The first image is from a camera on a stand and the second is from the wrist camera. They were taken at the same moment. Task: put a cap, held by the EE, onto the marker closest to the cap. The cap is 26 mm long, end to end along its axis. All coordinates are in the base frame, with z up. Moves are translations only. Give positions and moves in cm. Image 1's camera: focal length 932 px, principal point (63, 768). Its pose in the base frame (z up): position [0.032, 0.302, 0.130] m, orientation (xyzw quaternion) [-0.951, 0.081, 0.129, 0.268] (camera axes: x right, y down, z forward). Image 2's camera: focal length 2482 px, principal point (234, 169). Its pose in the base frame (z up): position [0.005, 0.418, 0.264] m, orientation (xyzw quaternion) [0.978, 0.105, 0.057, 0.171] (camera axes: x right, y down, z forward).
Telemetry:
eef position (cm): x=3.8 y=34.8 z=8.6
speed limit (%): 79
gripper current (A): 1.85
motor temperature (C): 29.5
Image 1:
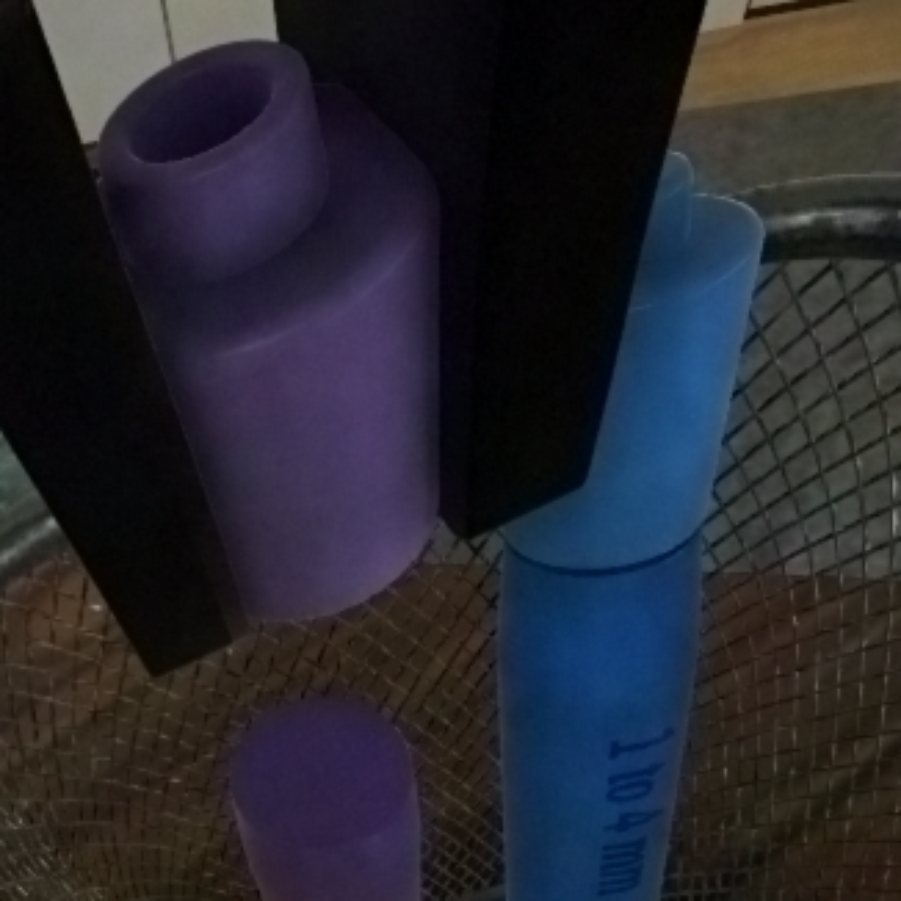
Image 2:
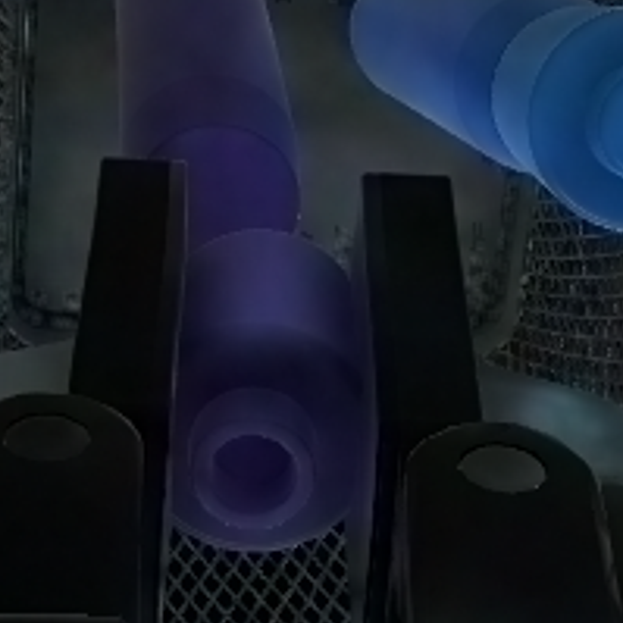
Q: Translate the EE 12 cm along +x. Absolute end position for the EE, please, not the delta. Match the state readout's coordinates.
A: x=15.8 y=34.8 z=8.6
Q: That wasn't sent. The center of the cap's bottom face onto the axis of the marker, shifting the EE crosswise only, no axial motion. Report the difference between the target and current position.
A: x=-0.1 y=-0.2 z=0.0
